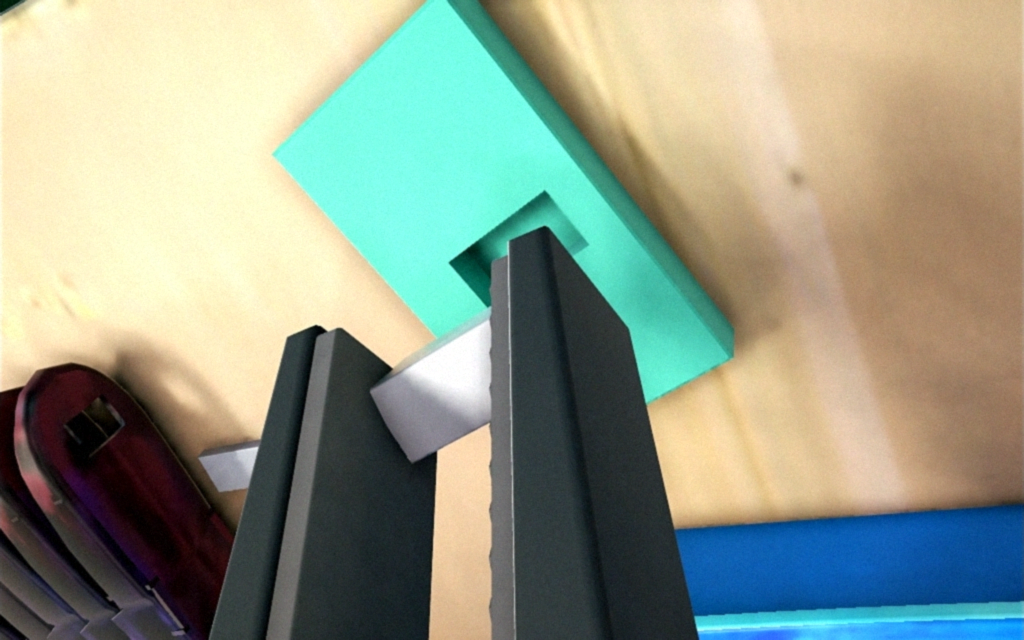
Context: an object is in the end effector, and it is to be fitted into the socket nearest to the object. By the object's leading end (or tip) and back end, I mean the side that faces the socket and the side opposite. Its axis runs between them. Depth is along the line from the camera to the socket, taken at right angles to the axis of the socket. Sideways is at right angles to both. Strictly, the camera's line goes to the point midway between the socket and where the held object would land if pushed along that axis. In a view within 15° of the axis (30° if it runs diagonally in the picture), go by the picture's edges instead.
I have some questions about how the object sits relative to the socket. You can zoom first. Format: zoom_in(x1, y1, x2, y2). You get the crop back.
zoom_in(350, 130, 720, 500)
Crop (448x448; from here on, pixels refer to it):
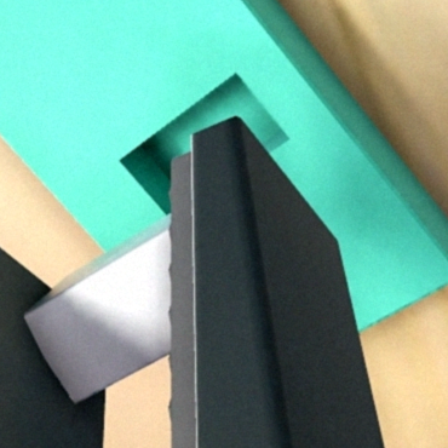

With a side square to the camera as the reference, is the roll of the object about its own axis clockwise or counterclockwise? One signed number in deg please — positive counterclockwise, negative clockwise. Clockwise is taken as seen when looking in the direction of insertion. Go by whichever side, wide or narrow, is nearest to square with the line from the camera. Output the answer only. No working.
-15

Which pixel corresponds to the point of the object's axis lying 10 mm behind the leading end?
[132, 309]

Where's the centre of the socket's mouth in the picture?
[201, 150]

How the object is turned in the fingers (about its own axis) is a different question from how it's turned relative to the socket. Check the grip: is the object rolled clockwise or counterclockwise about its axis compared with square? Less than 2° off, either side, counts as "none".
counterclockwise

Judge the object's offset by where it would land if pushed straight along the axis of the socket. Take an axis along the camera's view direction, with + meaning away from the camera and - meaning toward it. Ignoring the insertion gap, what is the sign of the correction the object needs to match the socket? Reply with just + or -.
+

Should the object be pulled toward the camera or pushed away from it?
pushed

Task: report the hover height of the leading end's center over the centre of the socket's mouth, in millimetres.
31.2

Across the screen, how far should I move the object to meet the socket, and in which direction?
3.3 mm to the left

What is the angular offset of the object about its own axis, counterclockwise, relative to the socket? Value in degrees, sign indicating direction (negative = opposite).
-4

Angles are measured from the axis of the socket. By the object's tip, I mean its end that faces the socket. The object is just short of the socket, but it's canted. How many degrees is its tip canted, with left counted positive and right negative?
-7°

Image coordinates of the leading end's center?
[166, 272]

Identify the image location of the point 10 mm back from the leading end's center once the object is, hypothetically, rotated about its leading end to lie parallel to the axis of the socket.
[138, 327]

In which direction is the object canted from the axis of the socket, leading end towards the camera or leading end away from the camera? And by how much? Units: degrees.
8° away

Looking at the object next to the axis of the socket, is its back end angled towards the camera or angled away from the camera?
towards

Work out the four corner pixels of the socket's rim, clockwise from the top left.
[118, 160], [236, 72], [290, 139], [170, 220]
